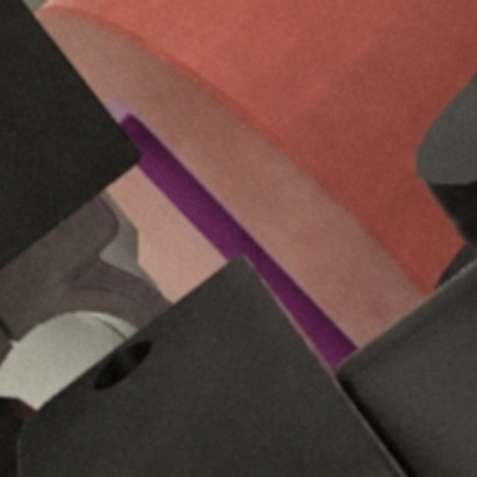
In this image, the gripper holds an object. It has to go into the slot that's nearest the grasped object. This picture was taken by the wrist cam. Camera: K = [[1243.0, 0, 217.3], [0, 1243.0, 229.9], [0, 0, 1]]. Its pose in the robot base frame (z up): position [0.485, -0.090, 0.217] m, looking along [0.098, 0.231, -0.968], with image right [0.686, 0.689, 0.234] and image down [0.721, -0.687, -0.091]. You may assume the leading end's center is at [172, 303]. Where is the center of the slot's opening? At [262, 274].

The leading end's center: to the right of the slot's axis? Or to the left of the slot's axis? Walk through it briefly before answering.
Leading end at [172, 303], slot at [262, 274]
Gap along the axis ≈ 10.0 mm
Pushed straight in, it lands at [226, 249]
Its miss has a component of 43.2 px to the left
Scale that way ≈ 7.78 px/mm
Offset = 43.2 / 7.78 = 5.6 mm
Answer: left
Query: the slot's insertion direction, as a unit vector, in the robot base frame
[0.00, 1.00, 0.00]
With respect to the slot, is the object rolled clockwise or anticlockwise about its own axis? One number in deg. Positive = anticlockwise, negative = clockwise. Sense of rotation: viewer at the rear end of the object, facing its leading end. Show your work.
Across its leading end, its midline runs from [61, 157] to [275, 436]
Matched to the slot, that would run from [46, 166] to [296, 437]
So it's rolled about 14° clockwise
Answer: -14
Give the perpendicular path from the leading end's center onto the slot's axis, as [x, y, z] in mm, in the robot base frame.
[4.9, 0.0, 5.2]
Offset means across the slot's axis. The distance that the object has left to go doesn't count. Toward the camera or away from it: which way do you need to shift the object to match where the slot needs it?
Toward
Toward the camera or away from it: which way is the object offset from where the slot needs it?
Away
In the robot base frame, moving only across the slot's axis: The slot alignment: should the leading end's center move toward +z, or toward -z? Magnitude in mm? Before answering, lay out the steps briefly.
Move to the right ≈ 5.6 mm, along [0.99, 0.00, 0.13]
Move away from the viewer ≈ -4.5 mm, along [0.13, 0.00, -0.99]
z: 5.6 × 0.13 + -4.5 × -0.99 = 5.2 mm
Answer: +z, 5.2 mm
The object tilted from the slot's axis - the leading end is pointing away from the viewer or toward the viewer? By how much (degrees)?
away, 10°
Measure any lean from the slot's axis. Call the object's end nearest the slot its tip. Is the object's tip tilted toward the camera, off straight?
No.
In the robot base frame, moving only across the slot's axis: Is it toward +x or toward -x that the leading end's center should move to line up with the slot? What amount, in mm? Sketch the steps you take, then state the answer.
Move to the right ≈ 5.6 mm, along [0.99, 0.00, 0.13]
Move away from the viewer ≈ -4.5 mm, along [0.13, 0.00, -0.99]
x: 5.6 × 0.99 + -4.5 × 0.13 = 5.0 mm
Answer: +x, 5.0 mm
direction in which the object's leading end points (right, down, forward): [0.66, -0.64, 0.39]
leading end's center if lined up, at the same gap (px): [208, 330]
